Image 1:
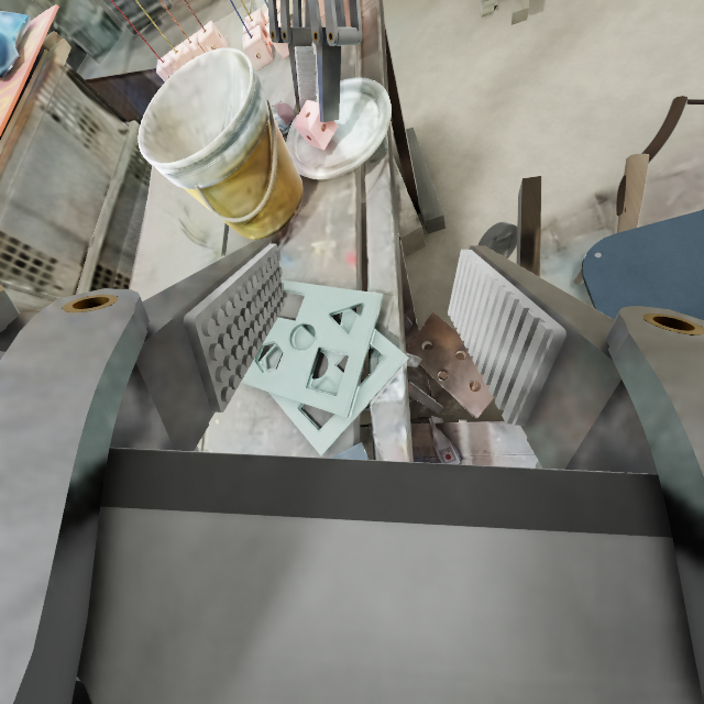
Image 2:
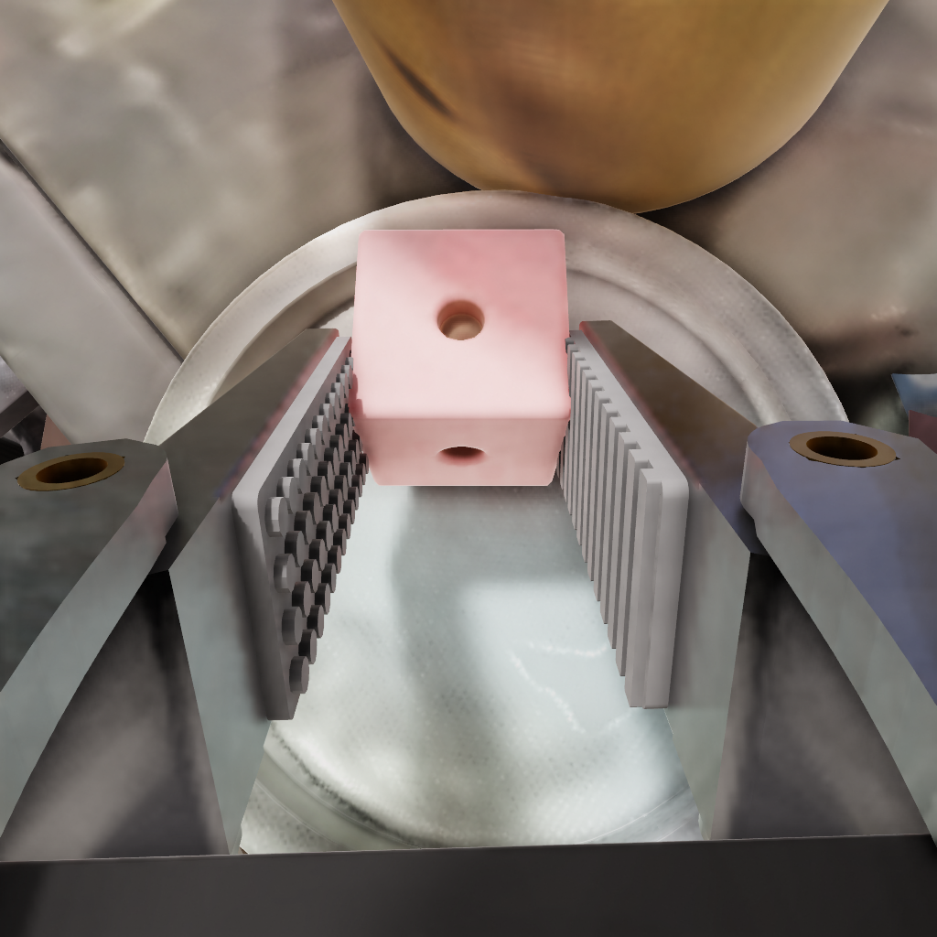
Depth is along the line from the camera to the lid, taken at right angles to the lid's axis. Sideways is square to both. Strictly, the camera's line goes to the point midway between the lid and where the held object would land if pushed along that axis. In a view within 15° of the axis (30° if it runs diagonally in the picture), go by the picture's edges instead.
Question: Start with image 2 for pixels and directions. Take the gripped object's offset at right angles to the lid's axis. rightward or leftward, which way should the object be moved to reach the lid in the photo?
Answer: rightward

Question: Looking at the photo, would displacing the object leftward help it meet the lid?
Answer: No

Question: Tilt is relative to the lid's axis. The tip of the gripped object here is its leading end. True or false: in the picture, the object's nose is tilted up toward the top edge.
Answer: False

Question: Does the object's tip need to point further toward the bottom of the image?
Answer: No

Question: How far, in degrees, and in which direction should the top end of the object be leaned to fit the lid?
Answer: 5° to the left

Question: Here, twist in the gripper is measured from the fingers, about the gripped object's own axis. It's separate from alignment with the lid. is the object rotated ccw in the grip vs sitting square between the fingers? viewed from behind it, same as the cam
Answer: no

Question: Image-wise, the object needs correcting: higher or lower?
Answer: Lower
